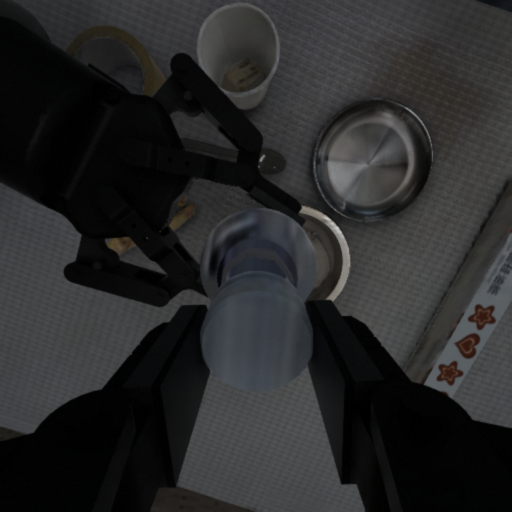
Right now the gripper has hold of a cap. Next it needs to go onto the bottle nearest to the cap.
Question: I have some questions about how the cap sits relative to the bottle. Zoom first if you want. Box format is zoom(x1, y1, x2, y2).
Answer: zoom(120, 180, 340, 400)
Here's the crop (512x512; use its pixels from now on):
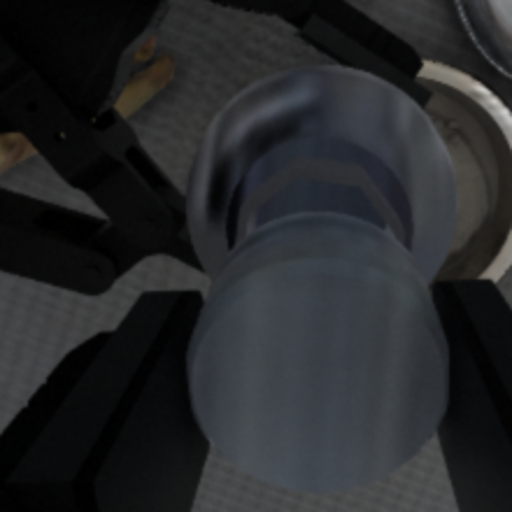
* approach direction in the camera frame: [0.03, -0.16, 0.99]
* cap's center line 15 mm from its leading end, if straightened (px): (315, 366)
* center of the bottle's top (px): (317, 253)
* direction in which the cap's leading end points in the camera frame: [0.01, -0.29, 0.96]
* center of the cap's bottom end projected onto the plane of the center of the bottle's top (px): (319, 304)
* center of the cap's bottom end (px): (319, 316)
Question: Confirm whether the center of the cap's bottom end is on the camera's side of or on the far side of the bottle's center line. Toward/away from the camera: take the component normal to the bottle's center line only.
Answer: far side
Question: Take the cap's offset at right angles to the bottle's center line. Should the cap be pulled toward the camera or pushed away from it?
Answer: pulled
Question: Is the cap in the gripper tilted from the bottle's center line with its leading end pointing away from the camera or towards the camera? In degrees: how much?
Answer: towards, 7 degrees
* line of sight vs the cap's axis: 29 degrees
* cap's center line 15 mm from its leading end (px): (318, 381)
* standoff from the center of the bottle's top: 4.8 mm
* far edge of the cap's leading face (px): (311, 411)
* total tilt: 8 degrees
